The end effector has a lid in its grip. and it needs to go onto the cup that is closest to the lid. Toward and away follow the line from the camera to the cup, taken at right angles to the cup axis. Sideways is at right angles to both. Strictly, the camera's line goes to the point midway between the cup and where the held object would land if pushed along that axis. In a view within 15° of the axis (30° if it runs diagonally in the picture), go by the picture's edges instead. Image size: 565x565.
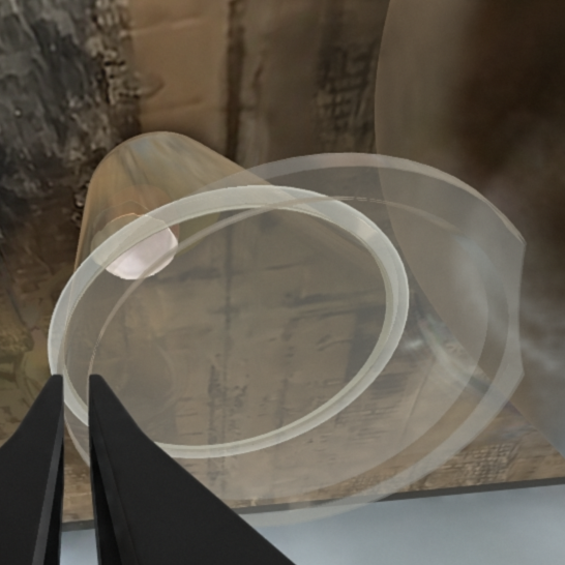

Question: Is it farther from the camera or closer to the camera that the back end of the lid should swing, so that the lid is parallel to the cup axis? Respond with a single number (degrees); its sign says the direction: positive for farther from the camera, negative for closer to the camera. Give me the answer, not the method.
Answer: 4.6
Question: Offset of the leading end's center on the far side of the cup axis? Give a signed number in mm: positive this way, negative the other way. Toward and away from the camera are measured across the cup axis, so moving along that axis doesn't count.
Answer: -8
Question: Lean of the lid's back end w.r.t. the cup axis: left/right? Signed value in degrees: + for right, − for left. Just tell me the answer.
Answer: 2.1
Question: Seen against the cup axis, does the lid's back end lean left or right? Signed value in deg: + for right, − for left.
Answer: 2.1
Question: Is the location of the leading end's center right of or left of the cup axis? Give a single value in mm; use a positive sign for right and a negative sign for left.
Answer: 11
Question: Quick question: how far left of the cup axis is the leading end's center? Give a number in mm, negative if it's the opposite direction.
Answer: -11
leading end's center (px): (277, 378)
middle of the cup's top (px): (221, 355)
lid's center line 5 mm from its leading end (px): (285, 391)
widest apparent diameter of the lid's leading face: 485 px
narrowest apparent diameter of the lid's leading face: 341 px
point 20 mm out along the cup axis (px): (241, 404)
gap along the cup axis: 22 mm
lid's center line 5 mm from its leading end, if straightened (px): (284, 393)
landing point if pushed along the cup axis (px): (247, 323)
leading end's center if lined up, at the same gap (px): (244, 411)
